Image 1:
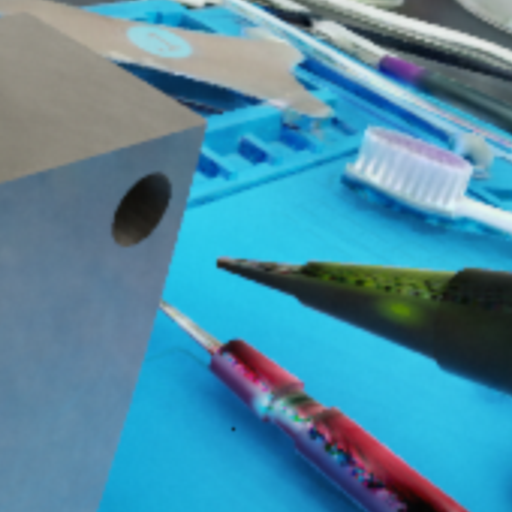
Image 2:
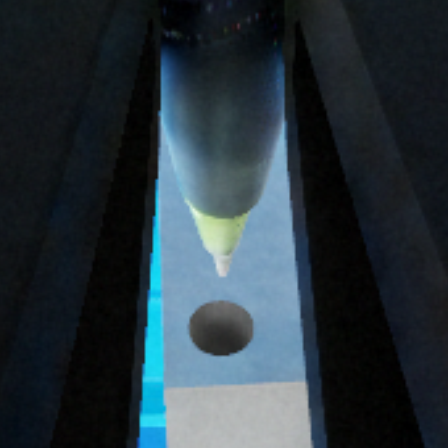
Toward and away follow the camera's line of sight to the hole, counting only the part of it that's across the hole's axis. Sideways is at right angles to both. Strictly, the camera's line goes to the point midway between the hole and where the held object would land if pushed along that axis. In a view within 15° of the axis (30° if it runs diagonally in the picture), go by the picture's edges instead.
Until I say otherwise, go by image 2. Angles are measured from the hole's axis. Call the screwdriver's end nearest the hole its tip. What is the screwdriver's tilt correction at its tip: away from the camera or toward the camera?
The tip needs 19.6° toward the camera.
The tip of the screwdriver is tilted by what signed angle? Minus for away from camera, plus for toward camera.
-19.6°
